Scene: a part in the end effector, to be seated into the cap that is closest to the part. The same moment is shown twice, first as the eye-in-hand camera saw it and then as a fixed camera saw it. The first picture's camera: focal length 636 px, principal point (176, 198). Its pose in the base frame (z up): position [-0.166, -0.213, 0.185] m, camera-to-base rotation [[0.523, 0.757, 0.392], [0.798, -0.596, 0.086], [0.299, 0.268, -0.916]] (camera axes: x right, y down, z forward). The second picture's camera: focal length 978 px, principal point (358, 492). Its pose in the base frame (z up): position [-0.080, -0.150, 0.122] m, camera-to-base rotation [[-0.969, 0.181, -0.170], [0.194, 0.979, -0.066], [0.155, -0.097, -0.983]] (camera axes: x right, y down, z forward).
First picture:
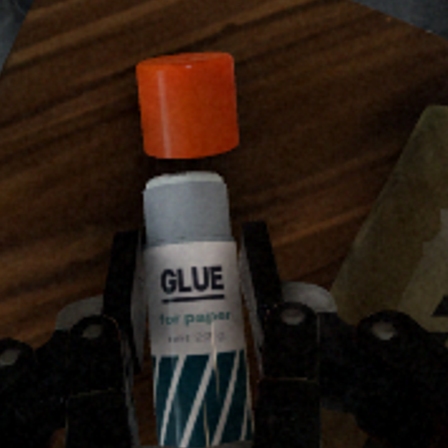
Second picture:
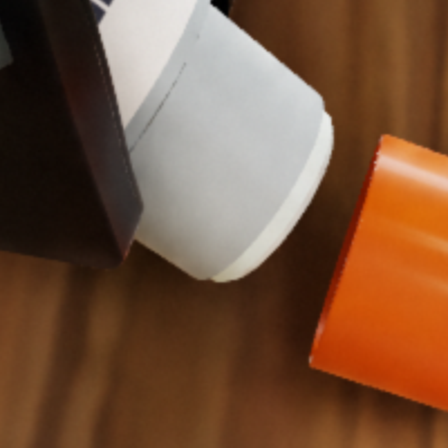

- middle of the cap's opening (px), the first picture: (191, 146)
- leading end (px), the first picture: (183, 178)
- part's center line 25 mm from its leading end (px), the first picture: (191, 264)
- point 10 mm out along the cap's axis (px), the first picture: (194, 179)
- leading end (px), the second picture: (275, 202)
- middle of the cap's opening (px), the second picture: (344, 253)
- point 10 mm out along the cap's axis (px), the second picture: (260, 224)
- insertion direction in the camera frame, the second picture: [0.95, 0.29, 0.12]
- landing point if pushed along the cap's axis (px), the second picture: (351, 229)
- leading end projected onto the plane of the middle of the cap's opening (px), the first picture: (181, 147)
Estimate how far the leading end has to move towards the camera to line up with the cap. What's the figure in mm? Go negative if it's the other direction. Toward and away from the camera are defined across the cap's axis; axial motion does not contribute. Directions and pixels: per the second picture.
1
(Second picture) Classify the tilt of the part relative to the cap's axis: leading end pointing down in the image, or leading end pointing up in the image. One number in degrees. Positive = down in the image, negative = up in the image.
16
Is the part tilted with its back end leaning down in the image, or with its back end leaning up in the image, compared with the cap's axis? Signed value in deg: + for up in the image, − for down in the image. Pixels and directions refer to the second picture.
16
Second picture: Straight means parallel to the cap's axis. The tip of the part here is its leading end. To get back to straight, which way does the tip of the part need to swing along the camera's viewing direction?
Toward the camera
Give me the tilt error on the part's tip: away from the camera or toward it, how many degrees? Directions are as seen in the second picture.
Away from the camera, 21°
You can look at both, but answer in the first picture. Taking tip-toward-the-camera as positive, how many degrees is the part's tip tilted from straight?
-26 degrees
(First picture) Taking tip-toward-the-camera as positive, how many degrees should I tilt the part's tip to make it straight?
26 degrees
